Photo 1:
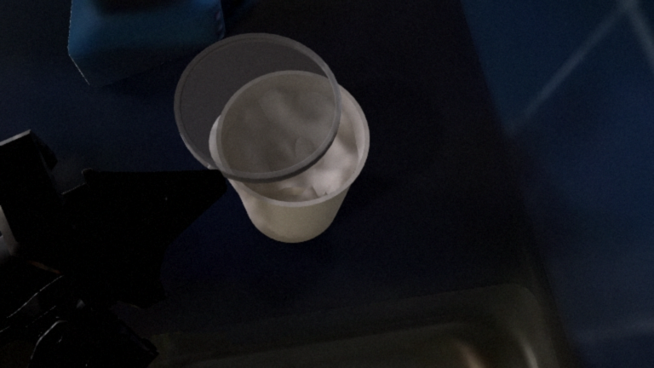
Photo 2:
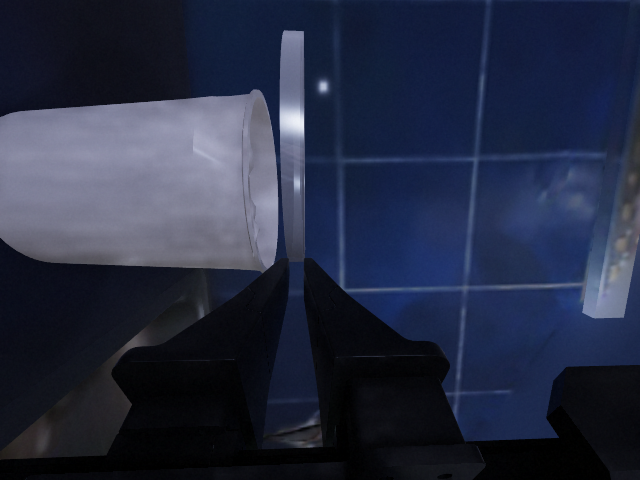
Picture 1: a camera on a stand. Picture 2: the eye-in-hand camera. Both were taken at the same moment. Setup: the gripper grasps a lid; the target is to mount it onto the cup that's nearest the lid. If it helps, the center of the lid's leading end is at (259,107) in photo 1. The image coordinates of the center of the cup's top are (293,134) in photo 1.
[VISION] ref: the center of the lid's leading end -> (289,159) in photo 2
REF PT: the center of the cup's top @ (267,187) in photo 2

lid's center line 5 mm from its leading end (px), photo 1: (259,104)
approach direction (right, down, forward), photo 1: [-0.07, 0.37, 0.93]
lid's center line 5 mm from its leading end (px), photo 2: (298,159)
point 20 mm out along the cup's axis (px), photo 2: (298,187)
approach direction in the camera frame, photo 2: [-1.00, 0.02, -0.03]
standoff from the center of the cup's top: 16.5 mm
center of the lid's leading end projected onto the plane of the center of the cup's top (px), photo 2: (260,159)
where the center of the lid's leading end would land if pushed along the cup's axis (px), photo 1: (261,119)
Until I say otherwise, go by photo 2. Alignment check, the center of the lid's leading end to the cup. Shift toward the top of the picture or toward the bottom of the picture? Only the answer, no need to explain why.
down
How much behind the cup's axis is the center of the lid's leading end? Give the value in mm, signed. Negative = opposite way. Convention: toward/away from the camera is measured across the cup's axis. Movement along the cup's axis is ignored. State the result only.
-21.7
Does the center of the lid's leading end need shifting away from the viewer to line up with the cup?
yes
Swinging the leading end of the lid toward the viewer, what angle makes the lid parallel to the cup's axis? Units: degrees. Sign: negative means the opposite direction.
-1
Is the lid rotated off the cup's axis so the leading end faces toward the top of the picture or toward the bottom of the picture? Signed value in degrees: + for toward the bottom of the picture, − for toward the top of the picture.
-1
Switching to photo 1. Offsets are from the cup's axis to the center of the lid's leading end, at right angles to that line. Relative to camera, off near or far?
Far
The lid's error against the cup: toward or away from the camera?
Away
